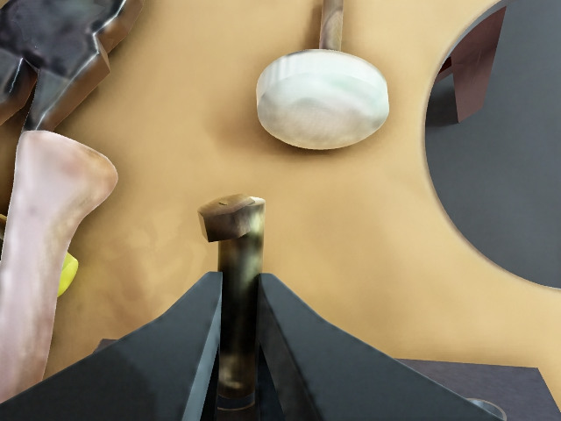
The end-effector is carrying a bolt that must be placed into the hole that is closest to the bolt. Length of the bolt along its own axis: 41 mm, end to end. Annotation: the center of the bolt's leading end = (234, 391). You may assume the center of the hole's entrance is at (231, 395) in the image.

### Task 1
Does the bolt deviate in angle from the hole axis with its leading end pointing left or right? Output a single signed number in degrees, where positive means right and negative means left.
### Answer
-1

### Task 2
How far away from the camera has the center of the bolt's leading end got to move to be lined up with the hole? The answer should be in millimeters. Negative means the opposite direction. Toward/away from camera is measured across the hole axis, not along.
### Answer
0.0

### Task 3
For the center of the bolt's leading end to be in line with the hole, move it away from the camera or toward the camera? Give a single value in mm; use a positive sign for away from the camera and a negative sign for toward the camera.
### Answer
0.0

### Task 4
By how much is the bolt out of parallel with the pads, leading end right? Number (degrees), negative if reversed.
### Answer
1

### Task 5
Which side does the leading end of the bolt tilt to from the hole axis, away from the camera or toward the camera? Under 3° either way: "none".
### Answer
toward

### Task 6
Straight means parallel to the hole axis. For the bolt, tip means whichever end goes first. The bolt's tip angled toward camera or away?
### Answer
toward

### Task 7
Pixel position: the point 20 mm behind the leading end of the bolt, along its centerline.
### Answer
(236, 300)

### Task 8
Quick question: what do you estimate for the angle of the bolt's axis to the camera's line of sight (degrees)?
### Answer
59°

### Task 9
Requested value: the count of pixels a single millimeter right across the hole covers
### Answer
4.9

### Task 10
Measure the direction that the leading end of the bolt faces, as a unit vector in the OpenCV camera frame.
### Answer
[-0.04, 0.96, 0.27]

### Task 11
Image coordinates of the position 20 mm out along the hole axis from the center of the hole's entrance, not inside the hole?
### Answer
(231, 308)

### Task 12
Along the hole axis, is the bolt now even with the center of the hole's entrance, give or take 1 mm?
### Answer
yes

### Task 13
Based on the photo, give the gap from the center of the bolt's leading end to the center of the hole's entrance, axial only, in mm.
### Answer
1.0 mm

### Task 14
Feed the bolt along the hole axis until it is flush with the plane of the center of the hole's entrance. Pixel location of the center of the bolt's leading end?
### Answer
(234, 395)

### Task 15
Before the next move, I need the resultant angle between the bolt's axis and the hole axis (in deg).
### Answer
5°
